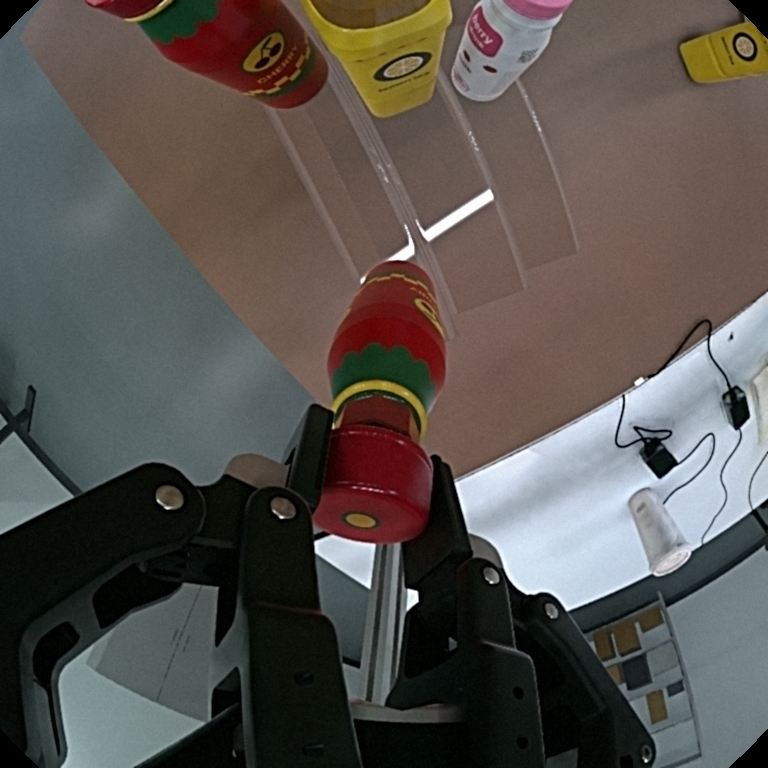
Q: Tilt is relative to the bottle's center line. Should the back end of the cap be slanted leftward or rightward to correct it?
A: It should be slanted rightward.

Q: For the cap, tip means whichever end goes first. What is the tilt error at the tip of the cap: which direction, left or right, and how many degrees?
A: Right, 2°

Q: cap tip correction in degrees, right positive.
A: -2

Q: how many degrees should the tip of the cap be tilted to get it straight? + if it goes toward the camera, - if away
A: -12°

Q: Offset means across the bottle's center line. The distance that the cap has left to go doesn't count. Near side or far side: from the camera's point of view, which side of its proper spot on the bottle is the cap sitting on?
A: Near side

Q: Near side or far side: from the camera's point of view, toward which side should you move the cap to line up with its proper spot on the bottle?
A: Far side
